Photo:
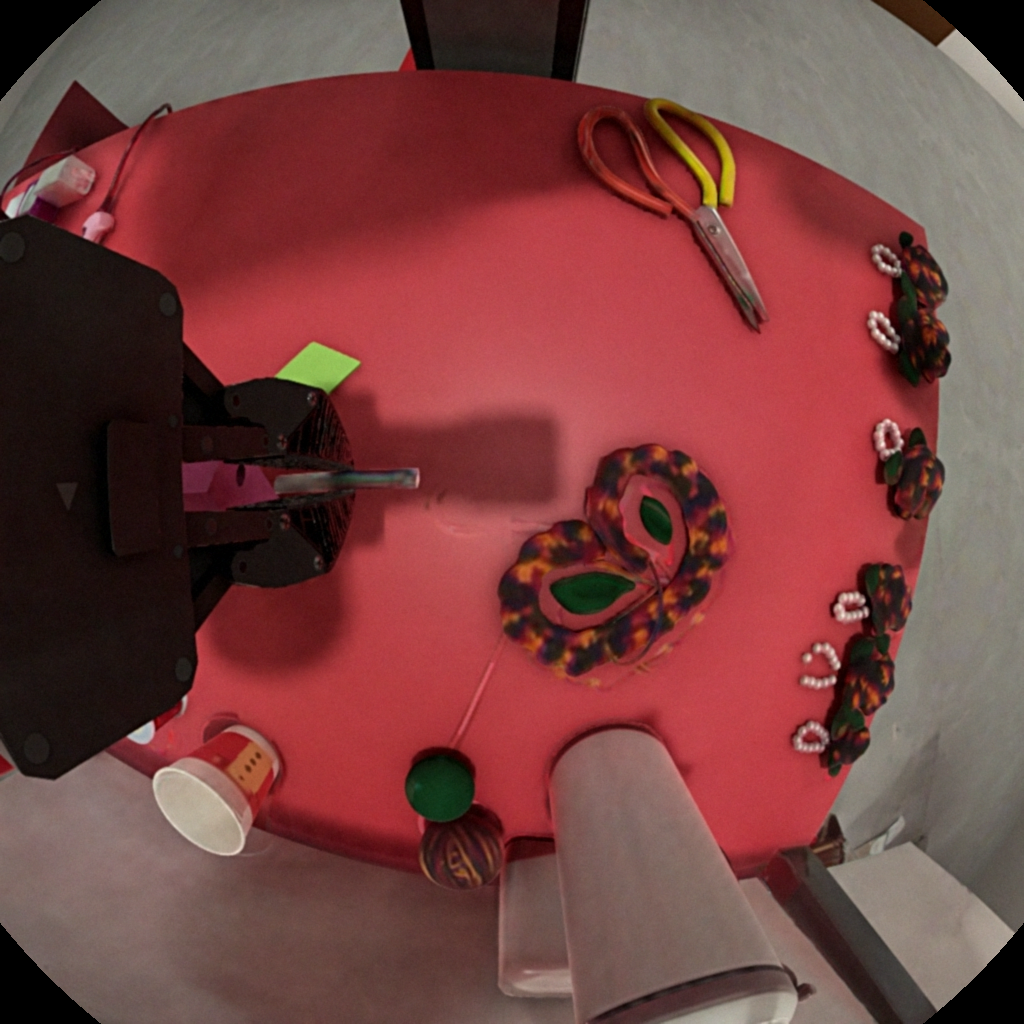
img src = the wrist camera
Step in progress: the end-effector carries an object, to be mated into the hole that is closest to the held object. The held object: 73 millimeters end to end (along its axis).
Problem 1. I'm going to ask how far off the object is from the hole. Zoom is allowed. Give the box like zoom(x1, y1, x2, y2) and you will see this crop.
zoom(200, 410, 330, 540)
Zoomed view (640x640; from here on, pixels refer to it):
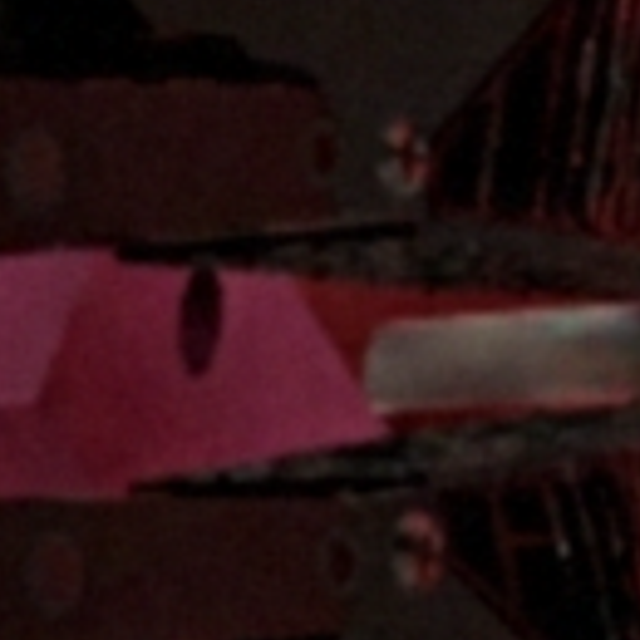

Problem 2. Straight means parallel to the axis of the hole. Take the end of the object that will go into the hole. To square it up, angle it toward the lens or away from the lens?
Toward the lens

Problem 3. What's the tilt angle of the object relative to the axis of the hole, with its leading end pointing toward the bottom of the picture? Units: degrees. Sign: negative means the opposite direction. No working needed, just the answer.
1.1

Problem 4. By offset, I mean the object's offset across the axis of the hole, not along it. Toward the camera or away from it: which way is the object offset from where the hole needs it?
Toward

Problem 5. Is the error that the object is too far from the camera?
No
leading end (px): [381, 366]
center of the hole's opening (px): [201, 319]
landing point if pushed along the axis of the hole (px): [193, 373]
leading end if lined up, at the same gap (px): [388, 311]
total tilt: 6.2°
